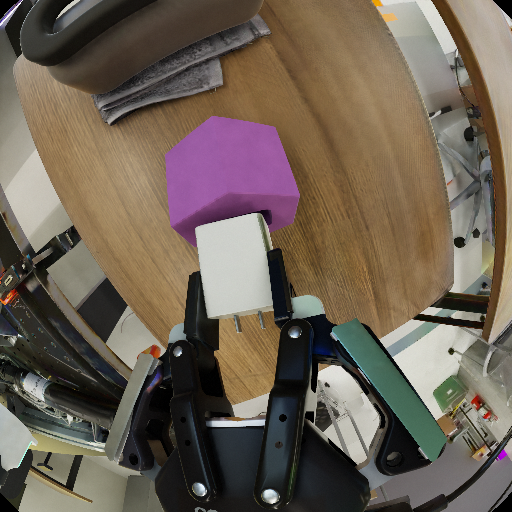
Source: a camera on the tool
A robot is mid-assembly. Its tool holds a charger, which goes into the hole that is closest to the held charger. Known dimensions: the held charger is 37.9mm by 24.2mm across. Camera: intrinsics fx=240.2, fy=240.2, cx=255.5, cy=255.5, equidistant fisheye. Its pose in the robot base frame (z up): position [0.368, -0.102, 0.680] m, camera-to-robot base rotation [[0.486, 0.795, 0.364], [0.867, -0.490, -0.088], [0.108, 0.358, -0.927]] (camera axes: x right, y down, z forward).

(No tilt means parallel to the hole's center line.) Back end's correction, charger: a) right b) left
a
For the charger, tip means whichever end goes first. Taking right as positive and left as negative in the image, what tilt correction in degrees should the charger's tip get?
-2°
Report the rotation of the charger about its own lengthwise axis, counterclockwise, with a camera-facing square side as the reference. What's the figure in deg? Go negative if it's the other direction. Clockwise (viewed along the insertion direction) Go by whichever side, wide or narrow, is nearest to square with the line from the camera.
12
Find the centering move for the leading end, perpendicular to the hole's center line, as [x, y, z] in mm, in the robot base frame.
[11.1, 0.5, -14.6]
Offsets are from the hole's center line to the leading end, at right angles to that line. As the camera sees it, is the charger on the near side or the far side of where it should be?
the near side
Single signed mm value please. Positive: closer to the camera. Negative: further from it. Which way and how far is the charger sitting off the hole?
17.8
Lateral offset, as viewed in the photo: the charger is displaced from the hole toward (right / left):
Left
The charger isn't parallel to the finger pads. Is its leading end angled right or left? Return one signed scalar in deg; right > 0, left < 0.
0
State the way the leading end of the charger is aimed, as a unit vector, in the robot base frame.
[-0.70, 0.26, -0.66]
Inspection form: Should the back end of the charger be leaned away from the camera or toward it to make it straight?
The back end should be leaned 6° away from the camera.
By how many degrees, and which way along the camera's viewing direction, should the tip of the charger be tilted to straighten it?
6° toward the camera
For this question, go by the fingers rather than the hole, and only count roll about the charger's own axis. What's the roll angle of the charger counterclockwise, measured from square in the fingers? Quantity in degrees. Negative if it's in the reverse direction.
-6
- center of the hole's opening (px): (239, 224)
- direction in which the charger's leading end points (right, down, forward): [-0.18, -0.92, 0.33]
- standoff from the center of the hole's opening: 7.7 mm
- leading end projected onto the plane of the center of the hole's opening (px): (230, 215)
